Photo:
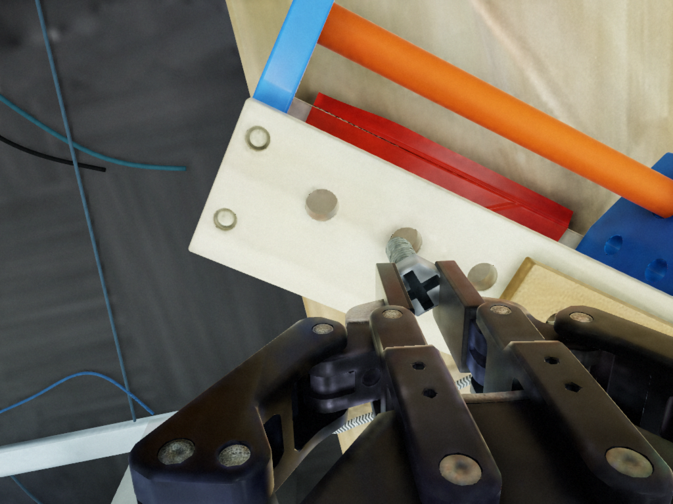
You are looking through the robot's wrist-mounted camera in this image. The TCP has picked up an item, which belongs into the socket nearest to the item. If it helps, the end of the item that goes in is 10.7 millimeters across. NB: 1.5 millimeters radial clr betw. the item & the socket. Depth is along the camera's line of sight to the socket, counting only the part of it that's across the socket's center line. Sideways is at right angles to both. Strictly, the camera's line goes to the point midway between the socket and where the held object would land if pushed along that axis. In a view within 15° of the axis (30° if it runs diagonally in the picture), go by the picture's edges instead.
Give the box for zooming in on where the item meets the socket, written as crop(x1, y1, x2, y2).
crop(350, 190, 450, 290)
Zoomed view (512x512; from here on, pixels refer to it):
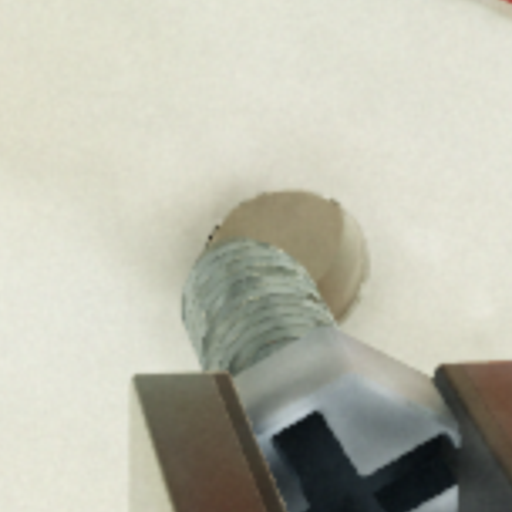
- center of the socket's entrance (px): [285, 269]
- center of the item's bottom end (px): [233, 275]
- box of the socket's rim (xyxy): [204, 191, 365, 345]
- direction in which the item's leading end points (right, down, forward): [-0.03, -0.32, 0.95]
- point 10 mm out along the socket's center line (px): [306, 311]
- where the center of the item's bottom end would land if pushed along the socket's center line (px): [230, 267]
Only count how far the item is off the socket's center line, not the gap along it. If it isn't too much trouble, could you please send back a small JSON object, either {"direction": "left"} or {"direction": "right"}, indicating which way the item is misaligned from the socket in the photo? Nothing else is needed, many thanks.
{"direction": "left"}
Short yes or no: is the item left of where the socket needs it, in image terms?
Yes
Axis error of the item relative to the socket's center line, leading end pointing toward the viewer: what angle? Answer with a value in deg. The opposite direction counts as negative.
-2
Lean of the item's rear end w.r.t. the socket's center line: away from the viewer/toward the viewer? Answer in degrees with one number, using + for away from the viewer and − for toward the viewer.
-2
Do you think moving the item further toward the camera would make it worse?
Yes
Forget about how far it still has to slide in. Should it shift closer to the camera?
No
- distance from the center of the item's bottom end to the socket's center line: 4.7 mm
